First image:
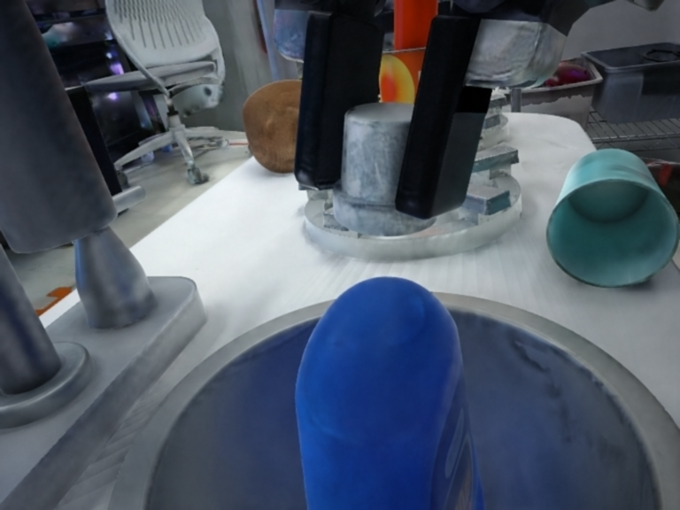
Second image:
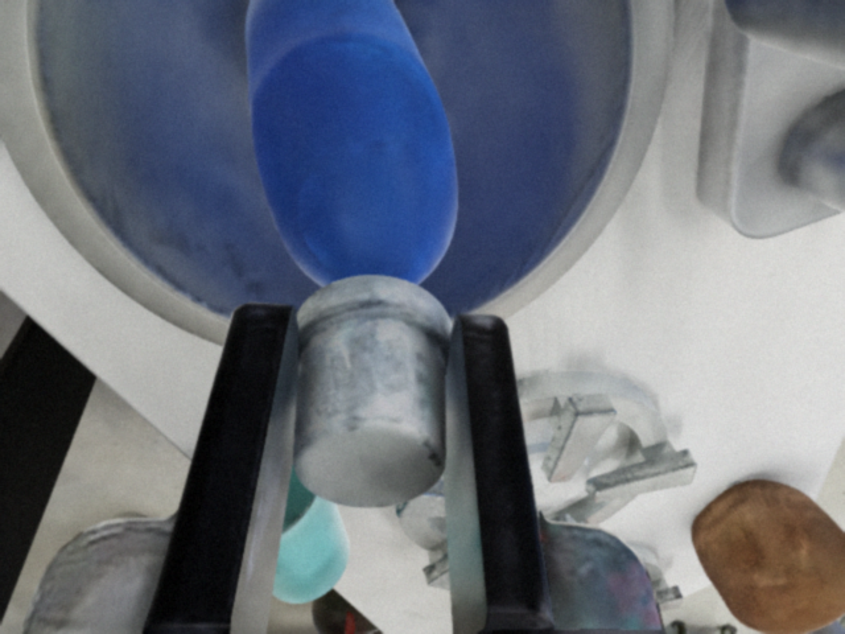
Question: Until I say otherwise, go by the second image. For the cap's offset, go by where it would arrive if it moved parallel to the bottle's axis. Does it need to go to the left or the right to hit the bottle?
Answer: right
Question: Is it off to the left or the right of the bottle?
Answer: left
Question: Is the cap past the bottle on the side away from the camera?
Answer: Yes
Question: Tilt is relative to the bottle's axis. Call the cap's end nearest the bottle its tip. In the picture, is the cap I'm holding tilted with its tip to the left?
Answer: No
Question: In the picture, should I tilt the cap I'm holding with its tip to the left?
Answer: Yes
